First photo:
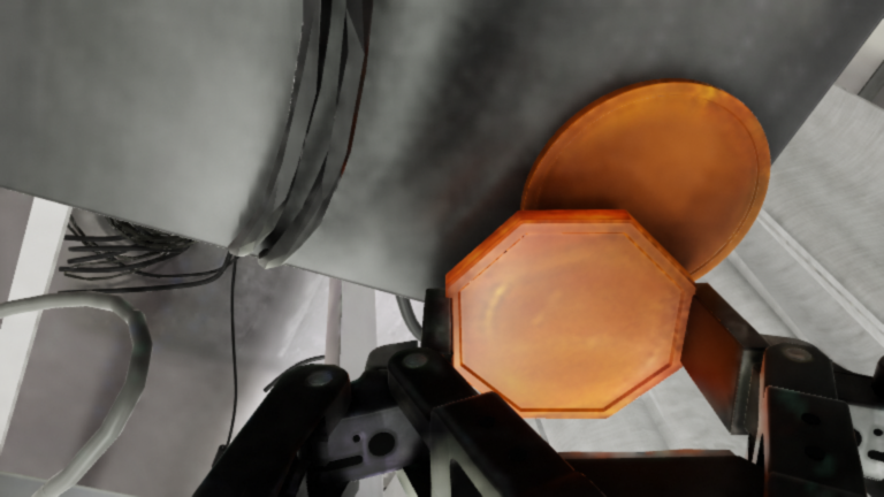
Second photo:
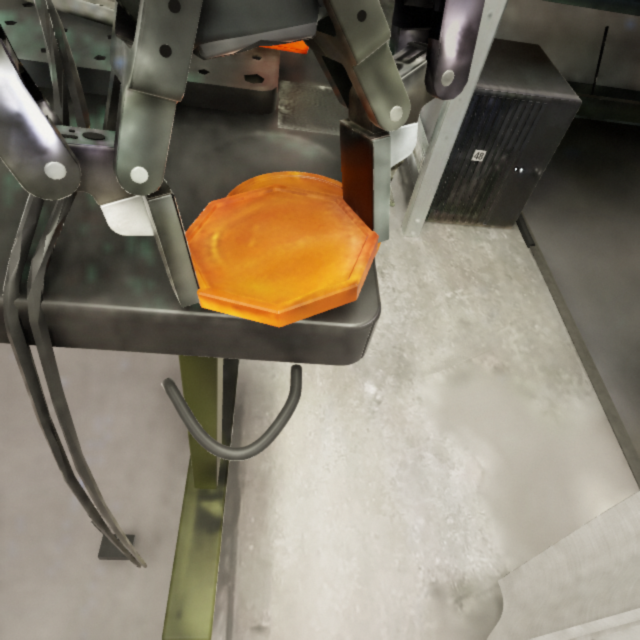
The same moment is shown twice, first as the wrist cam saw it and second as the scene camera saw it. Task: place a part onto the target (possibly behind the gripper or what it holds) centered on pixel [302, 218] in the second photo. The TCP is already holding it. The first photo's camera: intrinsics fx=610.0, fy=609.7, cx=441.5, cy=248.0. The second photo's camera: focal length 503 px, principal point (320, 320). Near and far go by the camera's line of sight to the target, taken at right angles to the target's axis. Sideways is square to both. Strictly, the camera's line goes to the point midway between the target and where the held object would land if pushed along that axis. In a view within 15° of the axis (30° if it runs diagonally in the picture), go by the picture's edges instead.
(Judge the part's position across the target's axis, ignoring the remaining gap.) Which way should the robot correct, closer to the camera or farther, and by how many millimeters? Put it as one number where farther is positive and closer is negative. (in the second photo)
+34.3 mm
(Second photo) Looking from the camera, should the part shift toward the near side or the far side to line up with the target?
Far side
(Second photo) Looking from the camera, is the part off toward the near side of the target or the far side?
Near side
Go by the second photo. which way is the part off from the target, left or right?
left
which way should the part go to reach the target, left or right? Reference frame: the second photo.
right
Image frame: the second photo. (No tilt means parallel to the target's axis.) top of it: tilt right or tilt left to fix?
right
